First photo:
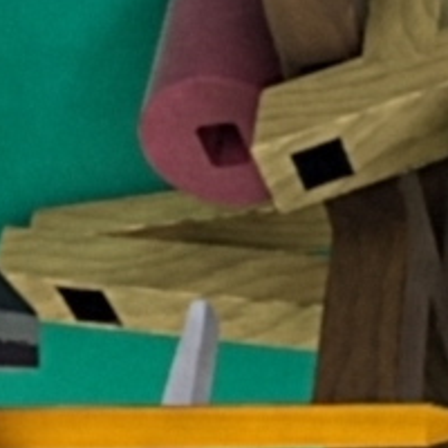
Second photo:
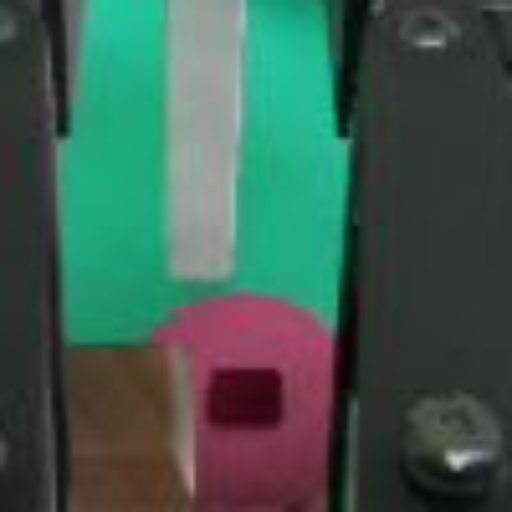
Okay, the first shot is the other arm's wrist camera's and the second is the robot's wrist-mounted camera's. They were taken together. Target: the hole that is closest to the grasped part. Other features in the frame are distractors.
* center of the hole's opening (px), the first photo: [223, 145]
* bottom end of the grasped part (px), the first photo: [206, 311]
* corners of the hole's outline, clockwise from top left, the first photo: [192, 127], [235, 121], [254, 163], [212, 168]
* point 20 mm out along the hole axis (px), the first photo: [208, 224]
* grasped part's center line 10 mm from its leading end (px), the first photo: [196, 356]
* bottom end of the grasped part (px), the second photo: [198, 269]
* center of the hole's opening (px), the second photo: [243, 397]
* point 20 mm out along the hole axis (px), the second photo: [249, 328]
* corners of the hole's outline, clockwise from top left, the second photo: [203, 368], [281, 368], [284, 427], [204, 428]
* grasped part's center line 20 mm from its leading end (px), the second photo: [200, 174]
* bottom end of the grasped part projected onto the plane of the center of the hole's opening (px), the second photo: [194, 395]
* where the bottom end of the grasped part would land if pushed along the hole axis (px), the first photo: [233, 170]
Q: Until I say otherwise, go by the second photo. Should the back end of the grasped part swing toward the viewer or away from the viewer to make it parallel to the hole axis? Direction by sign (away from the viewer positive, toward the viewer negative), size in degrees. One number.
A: -2
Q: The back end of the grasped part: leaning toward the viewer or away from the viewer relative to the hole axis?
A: away
